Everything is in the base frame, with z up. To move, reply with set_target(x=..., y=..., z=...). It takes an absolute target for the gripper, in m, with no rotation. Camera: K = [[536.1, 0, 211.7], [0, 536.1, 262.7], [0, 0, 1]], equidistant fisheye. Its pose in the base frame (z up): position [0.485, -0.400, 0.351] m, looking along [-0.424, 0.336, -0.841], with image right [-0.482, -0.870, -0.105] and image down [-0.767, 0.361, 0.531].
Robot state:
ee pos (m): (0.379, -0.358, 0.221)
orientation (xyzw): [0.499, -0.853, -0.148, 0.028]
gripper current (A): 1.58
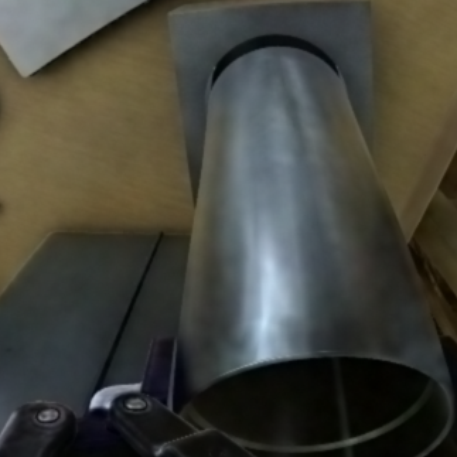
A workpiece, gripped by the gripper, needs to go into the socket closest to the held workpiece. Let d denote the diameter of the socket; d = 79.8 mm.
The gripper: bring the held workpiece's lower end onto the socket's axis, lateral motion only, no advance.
set_target(x=0.379, y=-0.357, z=0.221)
